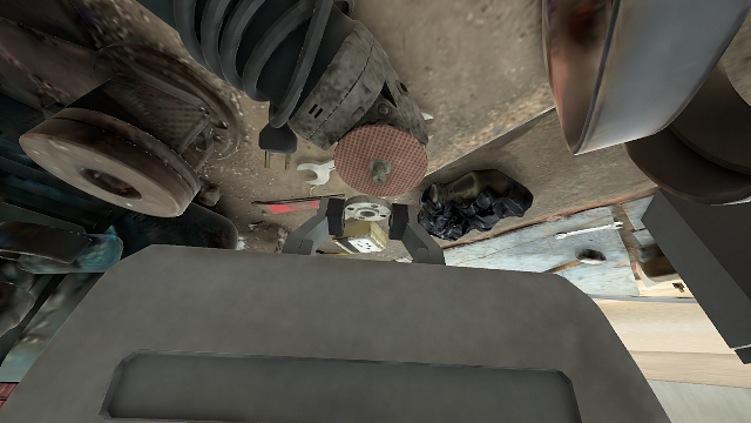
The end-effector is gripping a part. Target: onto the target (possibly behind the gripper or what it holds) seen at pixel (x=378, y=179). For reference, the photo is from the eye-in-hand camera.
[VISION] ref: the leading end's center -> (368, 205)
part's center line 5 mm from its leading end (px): (367, 212)
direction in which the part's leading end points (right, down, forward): [0.06, -0.92, 0.39]
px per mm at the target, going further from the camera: 1.0
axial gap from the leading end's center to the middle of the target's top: 14.8 mm
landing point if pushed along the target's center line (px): (370, 188)
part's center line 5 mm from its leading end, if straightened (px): (367, 211)
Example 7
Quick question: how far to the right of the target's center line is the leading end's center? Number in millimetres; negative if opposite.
-4.4
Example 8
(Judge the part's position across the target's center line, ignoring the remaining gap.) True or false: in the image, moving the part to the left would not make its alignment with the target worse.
False
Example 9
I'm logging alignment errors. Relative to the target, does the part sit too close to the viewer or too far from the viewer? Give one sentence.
It sits too far from the viewer.
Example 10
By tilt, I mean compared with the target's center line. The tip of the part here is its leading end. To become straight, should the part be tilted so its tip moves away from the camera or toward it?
It should be tilted so its tip moves away from the camera.
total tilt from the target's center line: 12°
